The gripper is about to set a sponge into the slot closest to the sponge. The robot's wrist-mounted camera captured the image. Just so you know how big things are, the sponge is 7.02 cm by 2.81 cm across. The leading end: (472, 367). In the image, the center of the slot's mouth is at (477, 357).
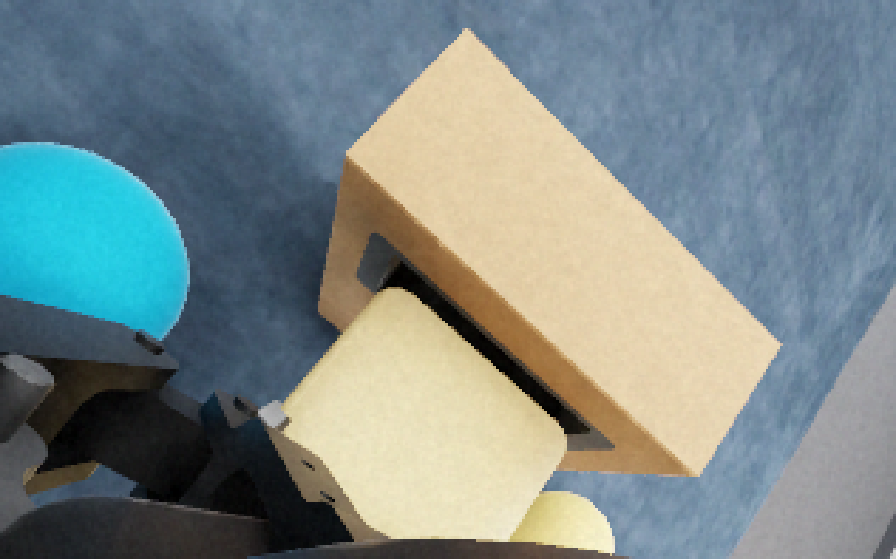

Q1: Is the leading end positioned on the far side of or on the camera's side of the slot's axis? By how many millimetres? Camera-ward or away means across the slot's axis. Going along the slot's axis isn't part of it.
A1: Can't tell exactly from this view: probably between 2.0 mm to the camera's side and 8.0 mm to the far side. A closer look or another angle would help.

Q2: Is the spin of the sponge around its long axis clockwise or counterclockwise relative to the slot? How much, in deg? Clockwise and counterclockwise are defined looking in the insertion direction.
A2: 2° clockwise

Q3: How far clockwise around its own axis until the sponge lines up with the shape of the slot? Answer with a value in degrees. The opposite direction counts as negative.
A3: -2

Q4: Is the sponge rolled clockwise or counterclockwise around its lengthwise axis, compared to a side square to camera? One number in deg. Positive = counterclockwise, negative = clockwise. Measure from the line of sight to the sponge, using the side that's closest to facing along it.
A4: -11

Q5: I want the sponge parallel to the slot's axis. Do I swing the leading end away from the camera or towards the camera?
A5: towards

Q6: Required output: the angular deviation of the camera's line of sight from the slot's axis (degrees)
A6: 69

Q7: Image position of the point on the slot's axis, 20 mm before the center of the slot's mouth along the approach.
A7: (438, 407)

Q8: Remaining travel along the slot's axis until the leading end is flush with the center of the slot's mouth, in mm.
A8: 3.5 mm
